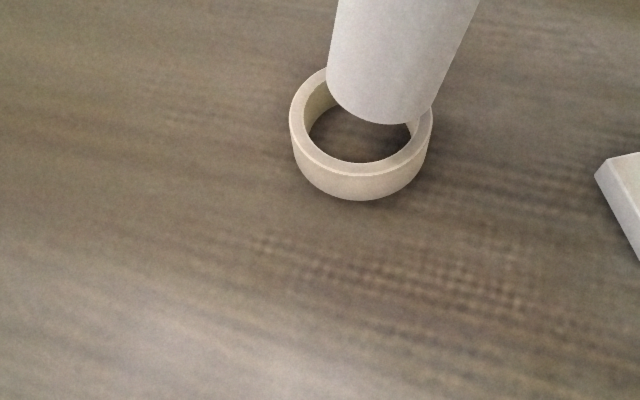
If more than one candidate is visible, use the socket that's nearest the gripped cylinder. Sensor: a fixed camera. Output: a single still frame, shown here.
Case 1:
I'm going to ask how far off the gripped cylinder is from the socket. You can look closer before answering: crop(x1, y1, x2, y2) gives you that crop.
crop(220, 0, 530, 310)
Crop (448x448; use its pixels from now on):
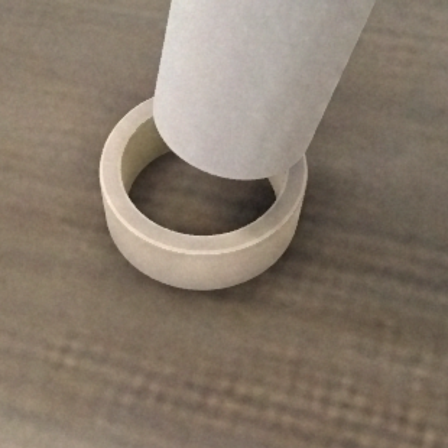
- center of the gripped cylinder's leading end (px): (232, 116)
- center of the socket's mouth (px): (202, 163)
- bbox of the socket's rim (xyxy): [119, 98, 286, 234]
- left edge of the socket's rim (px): (119, 159)
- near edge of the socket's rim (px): (197, 234)
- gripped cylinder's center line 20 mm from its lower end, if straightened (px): (239, 32)
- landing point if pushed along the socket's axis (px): (228, 162)
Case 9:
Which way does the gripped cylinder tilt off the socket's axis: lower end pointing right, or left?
left
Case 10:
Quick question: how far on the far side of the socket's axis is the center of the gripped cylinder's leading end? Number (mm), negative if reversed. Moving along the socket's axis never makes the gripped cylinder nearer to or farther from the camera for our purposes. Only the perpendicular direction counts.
1
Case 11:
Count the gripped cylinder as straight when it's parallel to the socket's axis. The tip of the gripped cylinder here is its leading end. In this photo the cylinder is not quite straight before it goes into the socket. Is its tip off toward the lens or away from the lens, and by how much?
Toward the lens, 4°
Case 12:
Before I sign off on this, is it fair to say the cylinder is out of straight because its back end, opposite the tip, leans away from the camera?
Yes
